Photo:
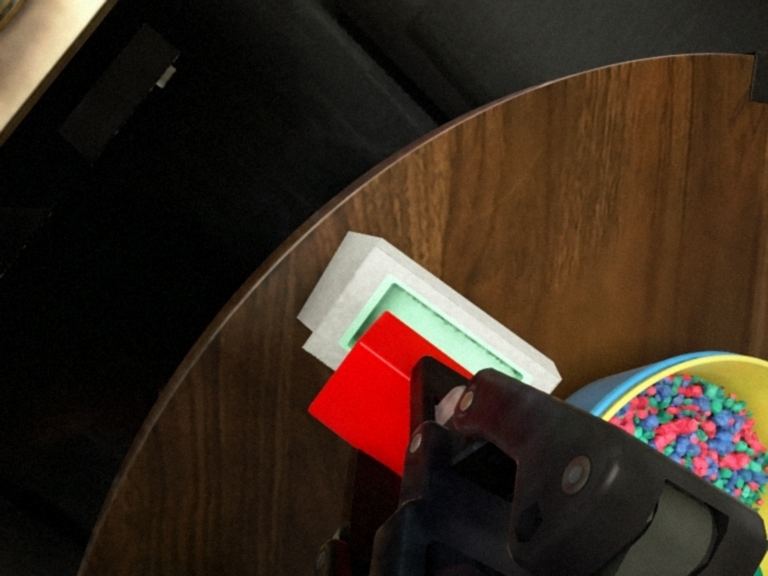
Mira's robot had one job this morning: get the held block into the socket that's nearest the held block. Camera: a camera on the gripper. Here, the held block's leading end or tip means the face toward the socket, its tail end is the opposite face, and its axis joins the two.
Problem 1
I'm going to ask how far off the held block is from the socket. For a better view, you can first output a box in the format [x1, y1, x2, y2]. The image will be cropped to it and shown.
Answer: [260, 150, 640, 530]
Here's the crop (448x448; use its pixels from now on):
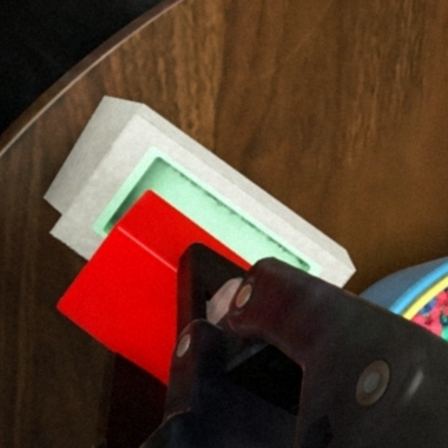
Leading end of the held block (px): (207, 292)
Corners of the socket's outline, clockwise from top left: (156, 154), (312, 266), (253, 339), (101, 230)
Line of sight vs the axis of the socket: 16°
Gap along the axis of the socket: 43.1 mm
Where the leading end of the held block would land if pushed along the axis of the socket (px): (211, 247)
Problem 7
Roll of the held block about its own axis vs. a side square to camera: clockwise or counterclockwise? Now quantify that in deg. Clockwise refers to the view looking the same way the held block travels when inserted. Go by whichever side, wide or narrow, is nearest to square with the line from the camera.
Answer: Clockwise, 12°
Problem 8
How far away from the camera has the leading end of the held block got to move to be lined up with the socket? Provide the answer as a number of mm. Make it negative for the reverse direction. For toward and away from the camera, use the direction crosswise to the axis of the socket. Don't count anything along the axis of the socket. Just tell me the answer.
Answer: 0.3
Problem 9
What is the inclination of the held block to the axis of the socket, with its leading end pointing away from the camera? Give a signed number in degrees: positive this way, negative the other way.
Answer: -6
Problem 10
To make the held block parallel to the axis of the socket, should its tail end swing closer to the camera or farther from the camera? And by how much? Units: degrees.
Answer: Closer, 6°
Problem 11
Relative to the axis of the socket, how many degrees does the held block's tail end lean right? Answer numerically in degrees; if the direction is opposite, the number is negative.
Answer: -9
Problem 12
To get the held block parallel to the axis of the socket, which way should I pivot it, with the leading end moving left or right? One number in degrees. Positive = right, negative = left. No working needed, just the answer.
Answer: -9
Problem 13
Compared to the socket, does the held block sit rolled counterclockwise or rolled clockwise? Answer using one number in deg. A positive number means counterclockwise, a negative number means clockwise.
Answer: 1
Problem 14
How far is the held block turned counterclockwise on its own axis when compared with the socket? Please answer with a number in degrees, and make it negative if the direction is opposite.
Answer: 1
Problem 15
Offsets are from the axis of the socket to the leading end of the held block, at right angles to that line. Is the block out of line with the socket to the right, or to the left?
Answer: right
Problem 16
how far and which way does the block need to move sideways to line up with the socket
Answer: 1.9 mm left
